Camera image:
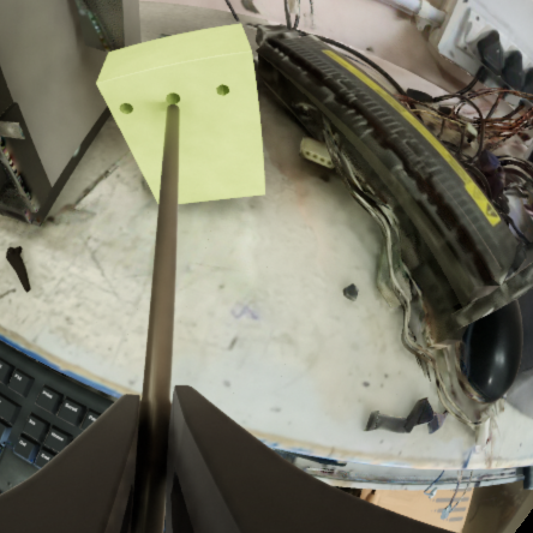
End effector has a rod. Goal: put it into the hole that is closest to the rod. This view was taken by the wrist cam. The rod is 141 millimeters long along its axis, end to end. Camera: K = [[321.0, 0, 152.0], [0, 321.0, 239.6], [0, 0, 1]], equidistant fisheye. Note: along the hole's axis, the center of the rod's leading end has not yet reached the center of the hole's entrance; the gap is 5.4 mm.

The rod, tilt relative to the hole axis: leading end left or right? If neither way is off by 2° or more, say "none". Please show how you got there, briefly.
Leading end at (173, 109)
50 mm back along its center line: (169, 185)
If it were straight, that would be at (167, 203)
The difference has a component of 0.9 px right
At about 3.2 px/mm, that's 0.9 / 3.2 = 0.3 mm
Its tail end leans asin(0.3 / 50) = 0° that way
Final answer: none

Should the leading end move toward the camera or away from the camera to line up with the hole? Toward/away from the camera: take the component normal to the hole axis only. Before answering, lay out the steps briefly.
Leading end at (173, 109), hole at (173, 98)
Gap along the axis ≈ 5.4 mm
Pushed straight in, it lands at (173, 102)
Its miss has a component of 3.9 px away from the camera
Scale that way ≈ 1.84 px/mm
Offset = 3.9 / 1.84 = 2.1 mm
Final answer: Toward

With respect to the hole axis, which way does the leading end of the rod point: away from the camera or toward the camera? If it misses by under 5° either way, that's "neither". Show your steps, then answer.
Leading end at (173, 109)
50 mm back along its center line: (169, 185)
If it were straight, that would be at (167, 203)
The difference has a component of 16.3 px toward the camera
At about 1.97 px/mm, that's 16.3 / 1.97 = 8.3 mm
Its tail end leans asin(8.3 / 50) = 10° that way, so its leading end points away from the camera
Final answer: Away
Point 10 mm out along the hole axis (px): (172, 112)
